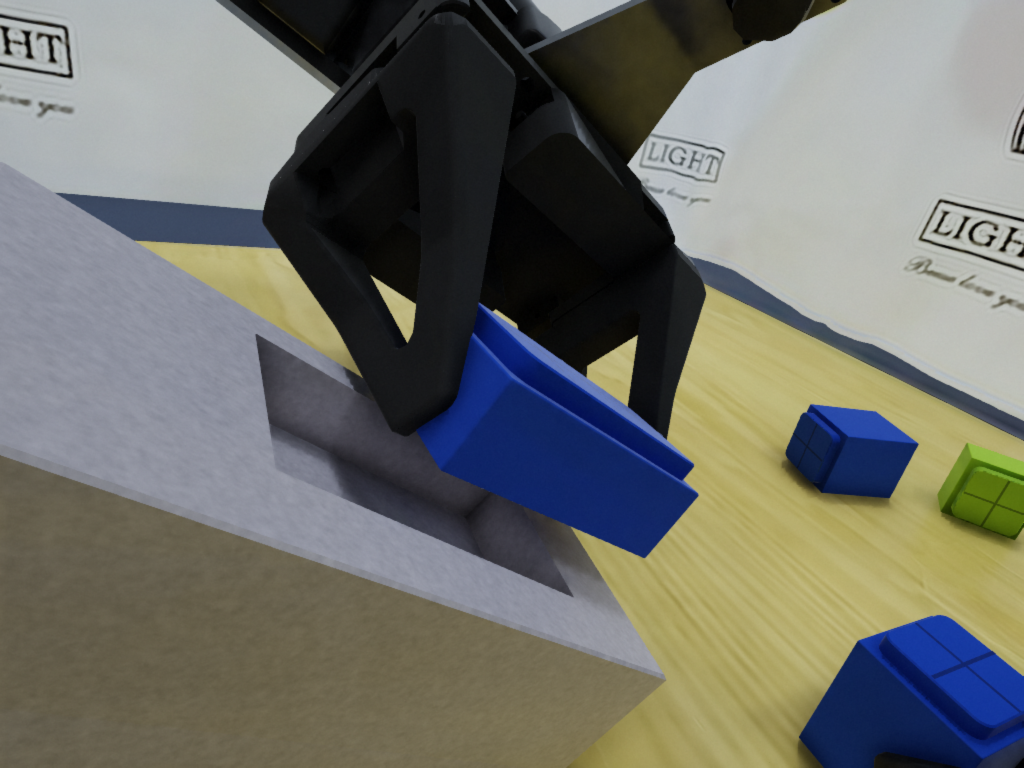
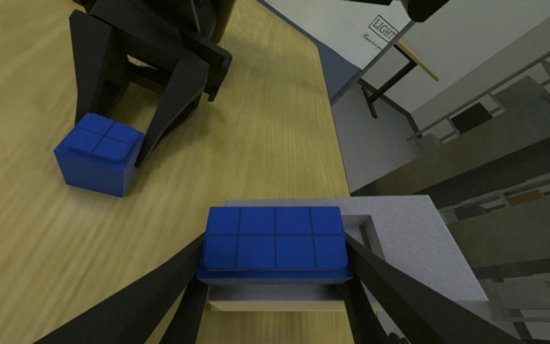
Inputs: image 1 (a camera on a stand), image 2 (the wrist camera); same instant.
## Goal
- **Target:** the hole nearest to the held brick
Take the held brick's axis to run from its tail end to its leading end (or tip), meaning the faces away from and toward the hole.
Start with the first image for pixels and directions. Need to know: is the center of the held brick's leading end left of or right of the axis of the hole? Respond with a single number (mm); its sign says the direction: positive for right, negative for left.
+13.6
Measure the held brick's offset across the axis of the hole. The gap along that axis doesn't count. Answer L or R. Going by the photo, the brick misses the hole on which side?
R
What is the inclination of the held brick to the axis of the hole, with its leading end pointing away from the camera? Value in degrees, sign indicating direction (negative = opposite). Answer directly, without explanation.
-1
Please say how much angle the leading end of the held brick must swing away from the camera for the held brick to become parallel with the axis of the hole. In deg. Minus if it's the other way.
+1
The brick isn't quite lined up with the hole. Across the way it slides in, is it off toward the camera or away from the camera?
away
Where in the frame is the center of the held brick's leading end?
[522, 474]
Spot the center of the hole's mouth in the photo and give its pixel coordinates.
[426, 474]
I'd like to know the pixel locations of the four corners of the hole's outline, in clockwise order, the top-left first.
[255, 332], [505, 477], [574, 598], [275, 469]
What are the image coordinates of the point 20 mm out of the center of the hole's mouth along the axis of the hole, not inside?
[500, 398]
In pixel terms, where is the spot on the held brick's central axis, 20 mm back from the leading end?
[580, 402]
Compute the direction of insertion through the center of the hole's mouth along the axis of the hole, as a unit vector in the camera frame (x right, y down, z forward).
[-0.69, 0.71, 0.16]
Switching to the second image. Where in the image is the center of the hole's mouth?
[318, 244]
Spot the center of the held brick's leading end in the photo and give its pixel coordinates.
[274, 250]
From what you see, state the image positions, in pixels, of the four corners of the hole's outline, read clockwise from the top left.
[259, 216], [370, 214], [392, 280], [255, 281]
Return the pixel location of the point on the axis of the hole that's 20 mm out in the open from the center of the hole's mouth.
[322, 229]
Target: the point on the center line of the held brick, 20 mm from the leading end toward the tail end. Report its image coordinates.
[275, 237]
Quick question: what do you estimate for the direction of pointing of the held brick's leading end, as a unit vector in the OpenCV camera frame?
[-0.01, 0.58, 0.81]
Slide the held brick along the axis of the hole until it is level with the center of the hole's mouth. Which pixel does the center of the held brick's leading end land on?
[275, 255]
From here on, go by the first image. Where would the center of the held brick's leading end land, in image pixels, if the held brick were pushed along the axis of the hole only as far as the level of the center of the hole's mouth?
[498, 499]
